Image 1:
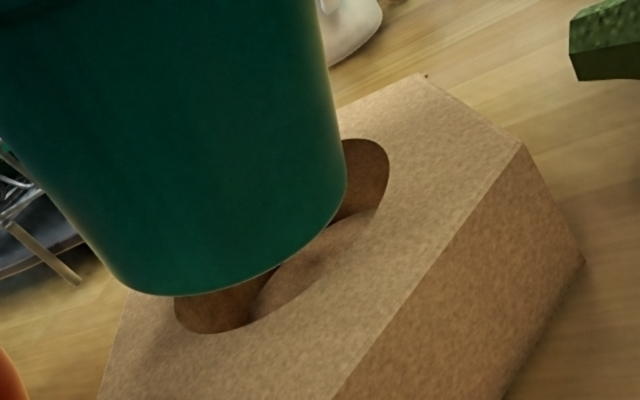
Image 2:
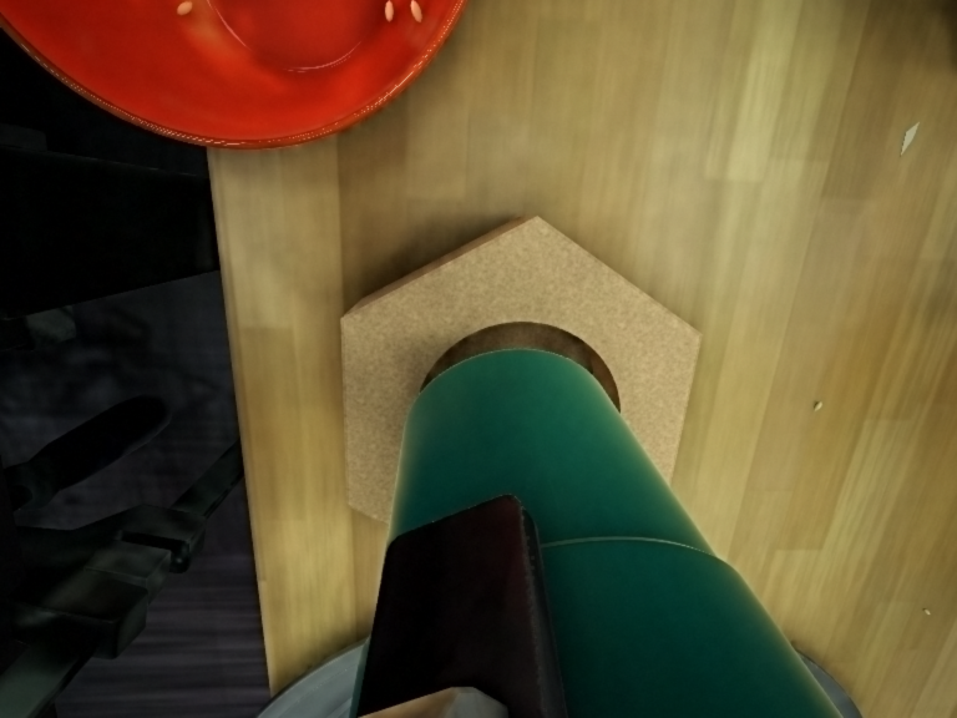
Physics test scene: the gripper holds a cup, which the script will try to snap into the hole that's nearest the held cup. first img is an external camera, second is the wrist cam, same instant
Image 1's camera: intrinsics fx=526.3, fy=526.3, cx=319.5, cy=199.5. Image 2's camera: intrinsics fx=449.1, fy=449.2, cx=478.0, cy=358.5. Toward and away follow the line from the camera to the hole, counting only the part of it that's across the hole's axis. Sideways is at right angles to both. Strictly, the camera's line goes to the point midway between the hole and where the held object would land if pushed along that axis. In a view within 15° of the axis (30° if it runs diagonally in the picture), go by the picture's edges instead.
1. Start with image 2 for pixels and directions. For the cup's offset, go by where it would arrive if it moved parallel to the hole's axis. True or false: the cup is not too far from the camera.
True

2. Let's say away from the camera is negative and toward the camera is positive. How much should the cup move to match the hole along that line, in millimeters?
-5 mm

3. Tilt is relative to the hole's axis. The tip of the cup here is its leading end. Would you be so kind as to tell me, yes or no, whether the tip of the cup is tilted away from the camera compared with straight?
No

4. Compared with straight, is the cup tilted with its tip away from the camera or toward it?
It's tilted with its tip toward the camera.

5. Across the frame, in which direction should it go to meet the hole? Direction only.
right

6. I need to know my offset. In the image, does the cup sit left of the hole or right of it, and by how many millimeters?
Left of it, 4 mm
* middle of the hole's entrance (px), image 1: [275, 224]
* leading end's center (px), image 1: [231, 214]
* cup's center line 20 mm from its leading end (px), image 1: [198, 142]
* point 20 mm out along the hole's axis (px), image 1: [225, 166]
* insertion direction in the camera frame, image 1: [0.56, 0.71, 0.43]
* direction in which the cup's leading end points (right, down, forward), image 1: [0.27, 0.80, 0.53]
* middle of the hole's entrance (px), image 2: [518, 423]
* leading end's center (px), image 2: [506, 427]
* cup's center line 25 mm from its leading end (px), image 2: [523, 499]
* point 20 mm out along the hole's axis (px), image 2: [529, 455]
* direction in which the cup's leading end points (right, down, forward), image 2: [-0.11, -0.58, 0.81]
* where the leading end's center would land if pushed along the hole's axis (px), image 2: [502, 412]
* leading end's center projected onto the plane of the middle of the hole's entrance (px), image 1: [257, 243]
